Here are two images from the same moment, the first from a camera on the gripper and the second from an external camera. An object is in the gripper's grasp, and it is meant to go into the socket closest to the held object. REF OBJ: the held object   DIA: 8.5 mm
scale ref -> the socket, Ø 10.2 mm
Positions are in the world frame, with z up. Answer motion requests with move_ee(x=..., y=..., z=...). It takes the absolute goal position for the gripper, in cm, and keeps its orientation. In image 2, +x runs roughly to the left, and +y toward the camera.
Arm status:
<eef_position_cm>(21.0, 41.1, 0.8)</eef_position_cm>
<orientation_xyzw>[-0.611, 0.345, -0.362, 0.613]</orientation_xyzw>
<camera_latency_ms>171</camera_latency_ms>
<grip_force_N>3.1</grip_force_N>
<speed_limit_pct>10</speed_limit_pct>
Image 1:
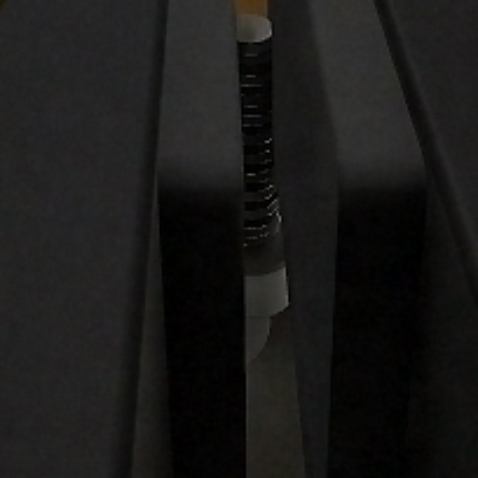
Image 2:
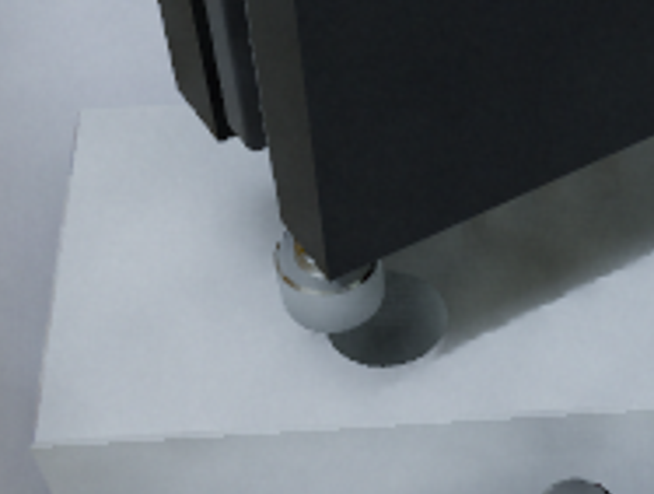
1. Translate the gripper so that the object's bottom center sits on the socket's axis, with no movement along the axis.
move_ee(x=20.6, y=41.3, z=0.8)
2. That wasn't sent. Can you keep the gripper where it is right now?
move_ee(x=21.0, y=41.1, z=0.8)
